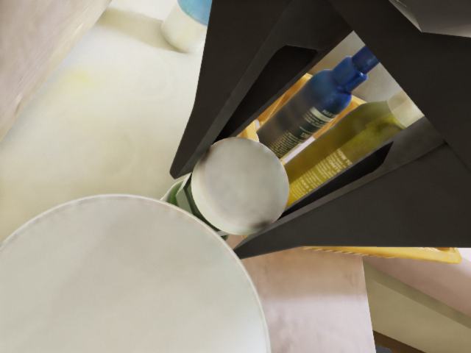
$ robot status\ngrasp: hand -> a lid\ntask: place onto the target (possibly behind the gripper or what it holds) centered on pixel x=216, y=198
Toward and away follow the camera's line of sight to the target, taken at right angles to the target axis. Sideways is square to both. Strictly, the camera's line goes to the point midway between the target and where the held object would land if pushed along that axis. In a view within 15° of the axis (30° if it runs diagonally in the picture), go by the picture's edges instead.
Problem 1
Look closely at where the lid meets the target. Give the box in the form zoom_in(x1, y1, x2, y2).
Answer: zoom_in(130, 120, 310, 300)
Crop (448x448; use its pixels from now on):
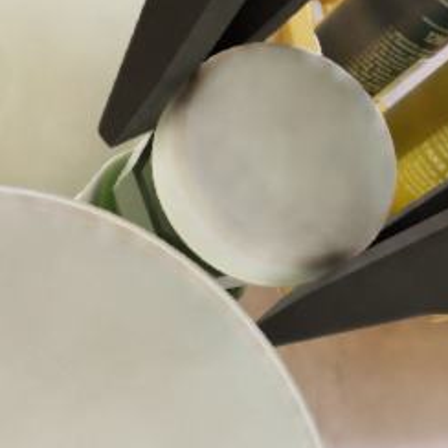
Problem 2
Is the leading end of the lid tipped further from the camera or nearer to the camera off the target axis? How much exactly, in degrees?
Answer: Further, 16.3°
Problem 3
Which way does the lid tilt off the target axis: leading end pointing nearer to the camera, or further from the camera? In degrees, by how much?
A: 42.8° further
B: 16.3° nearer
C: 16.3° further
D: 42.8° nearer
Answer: C
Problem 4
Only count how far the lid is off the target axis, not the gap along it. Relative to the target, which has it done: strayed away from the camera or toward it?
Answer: toward
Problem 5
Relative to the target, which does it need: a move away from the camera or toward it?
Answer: away
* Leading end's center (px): (265, 172)
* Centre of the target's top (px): (214, 194)
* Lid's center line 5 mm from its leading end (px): (279, 158)
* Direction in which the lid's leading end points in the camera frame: [-0.39, 0.38, 0.84]
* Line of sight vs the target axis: 45.0°
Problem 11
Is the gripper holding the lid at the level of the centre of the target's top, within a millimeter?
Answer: No
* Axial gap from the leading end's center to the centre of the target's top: 12.5 mm
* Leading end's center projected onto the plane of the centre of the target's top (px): (217, 213)
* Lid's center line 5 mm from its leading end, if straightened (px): (286, 153)
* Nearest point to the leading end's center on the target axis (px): (261, 152)
